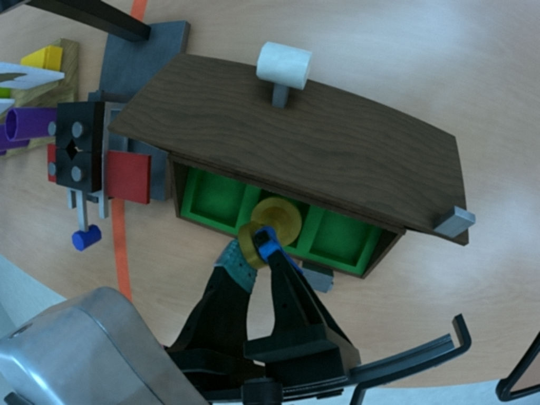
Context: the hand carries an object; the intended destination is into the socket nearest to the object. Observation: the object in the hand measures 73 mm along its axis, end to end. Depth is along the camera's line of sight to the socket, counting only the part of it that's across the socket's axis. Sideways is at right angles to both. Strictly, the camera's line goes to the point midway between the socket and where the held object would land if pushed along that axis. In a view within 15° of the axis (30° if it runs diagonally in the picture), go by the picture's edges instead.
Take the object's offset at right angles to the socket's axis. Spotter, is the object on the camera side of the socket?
No
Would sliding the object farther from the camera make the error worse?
Yes
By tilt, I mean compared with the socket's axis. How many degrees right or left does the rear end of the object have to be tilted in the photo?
5° right.
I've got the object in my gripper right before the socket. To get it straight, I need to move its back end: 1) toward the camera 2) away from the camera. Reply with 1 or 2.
2
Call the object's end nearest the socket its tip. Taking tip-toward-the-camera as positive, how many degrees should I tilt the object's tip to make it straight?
2 degrees
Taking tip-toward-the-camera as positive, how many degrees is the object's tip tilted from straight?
-2 degrees
